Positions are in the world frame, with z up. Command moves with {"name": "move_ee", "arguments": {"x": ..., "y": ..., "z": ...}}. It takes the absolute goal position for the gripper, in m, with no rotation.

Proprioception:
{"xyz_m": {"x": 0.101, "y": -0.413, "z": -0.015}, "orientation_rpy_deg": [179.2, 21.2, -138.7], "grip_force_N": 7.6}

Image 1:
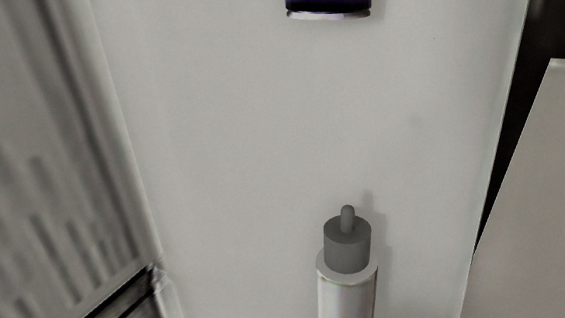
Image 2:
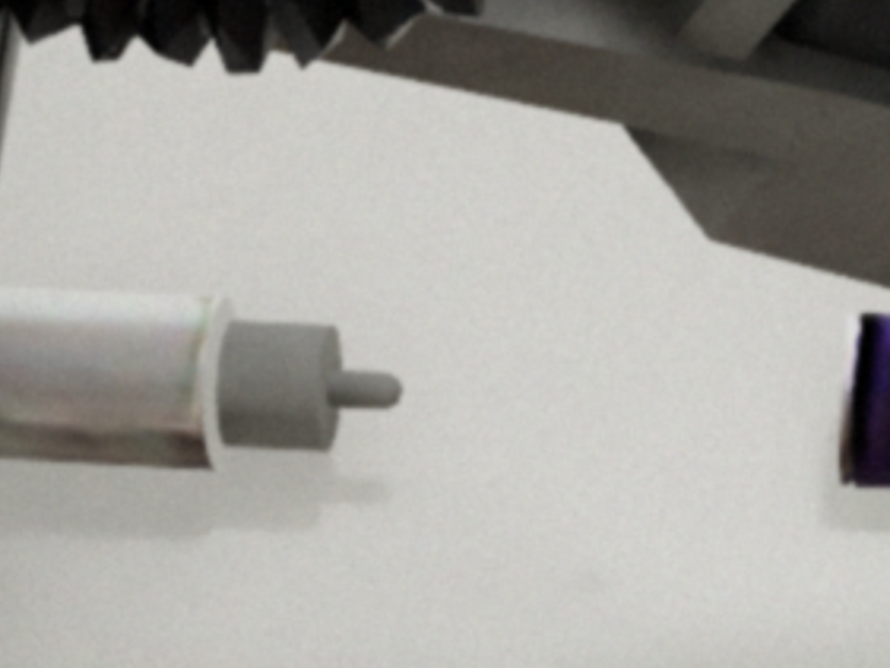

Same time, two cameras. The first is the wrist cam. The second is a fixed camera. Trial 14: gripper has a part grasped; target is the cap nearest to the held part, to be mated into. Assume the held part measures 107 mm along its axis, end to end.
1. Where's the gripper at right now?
{"x": 0.101, "y": -0.413, "z": -0.015}

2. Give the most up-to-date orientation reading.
[179.2, 21.2, -138.7]

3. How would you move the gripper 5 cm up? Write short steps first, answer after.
Now at {"x": 0.101, "y": -0.413, "z": -0.015}
Move by {"x": 0.000, "y": 0.000, "z": 0.050}
x: 0.101 + 0.000 = 0.101
y: -0.413 + 0.000 = -0.413
z: -0.015 + 0.050 = 0.035
=> {"name": "move_ee", "arguments": {"x": 0.101, "y": -0.413, "z": 0.035}}
